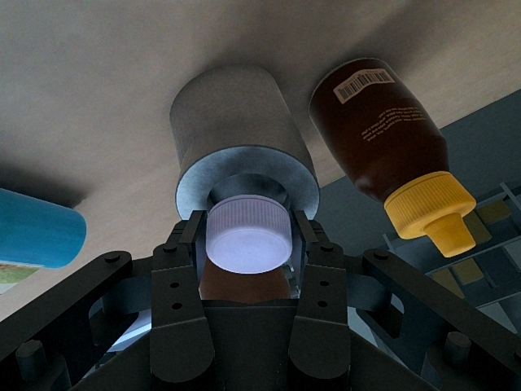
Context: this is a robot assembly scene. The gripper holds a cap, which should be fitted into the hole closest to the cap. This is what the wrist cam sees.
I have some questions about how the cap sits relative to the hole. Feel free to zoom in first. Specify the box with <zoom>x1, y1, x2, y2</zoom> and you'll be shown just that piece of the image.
<zoom>200, 110, 350, 260</zoom>
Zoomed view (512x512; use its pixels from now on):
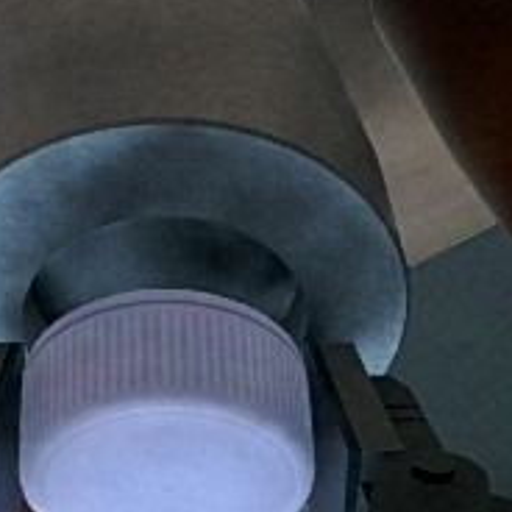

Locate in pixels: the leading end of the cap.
(165, 380)

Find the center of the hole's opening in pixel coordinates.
(165, 328)

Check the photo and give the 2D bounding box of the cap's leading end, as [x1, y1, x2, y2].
[23, 283, 304, 460]

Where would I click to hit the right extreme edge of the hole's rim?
(307, 325)

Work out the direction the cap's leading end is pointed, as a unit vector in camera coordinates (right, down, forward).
[-0.03, -0.73, 0.69]

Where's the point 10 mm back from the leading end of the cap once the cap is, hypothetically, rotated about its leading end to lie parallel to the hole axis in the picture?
(166, 432)

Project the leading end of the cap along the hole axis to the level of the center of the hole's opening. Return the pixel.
(164, 349)

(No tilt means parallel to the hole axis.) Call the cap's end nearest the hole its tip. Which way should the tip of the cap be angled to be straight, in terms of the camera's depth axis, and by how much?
Away from the camera, 4.2°

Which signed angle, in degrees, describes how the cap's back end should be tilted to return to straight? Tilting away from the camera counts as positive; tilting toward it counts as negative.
-4.2°

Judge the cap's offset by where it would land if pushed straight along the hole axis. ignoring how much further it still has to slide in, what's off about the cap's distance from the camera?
it's too far

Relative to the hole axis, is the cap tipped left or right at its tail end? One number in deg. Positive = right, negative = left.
-0.7
